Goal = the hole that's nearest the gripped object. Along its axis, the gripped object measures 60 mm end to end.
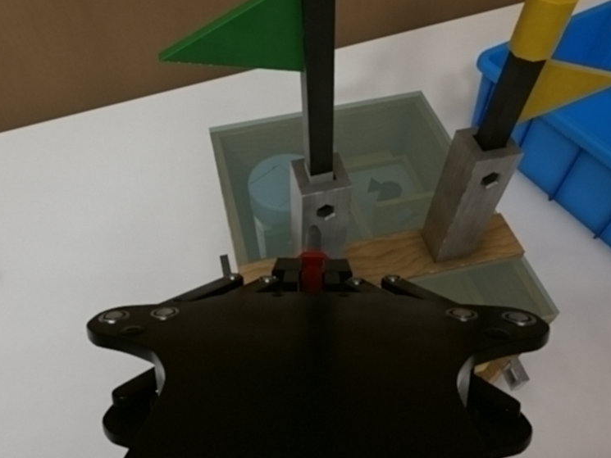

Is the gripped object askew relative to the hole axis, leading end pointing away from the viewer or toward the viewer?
away

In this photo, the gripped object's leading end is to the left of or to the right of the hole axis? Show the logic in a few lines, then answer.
Leading end at [314, 228], hole at [325, 212]
Gap along the axis ≈ 3.8 mm
Pushed straight in, it lands at [311, 221]
Its miss has a component of 16.3 px to the left
Scale that way ≈ 2.51 px/mm
Offset = 16.3 / 2.51 = 6.5 mm
Answer: left

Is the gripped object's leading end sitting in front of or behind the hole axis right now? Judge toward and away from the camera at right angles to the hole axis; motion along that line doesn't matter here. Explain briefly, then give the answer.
Leading end at [314, 228], hole at [325, 212]
Gap along the axis ≈ 3.8 mm
Pushed straight in, it lands at [311, 221]
Its miss has a component of 3.1 px away from the viewer
Scale that way ≈ 1.58 px/mm
Offset = 3.1 / 1.58 = 2.0 mm
Answer: behind
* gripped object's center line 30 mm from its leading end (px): [312, 274]
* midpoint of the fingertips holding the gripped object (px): [312, 276]
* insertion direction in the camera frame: [-0.22, -0.82, 0.52]
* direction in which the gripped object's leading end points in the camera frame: [0.07, -0.65, 0.75]
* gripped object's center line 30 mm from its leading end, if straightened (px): [334, 289]
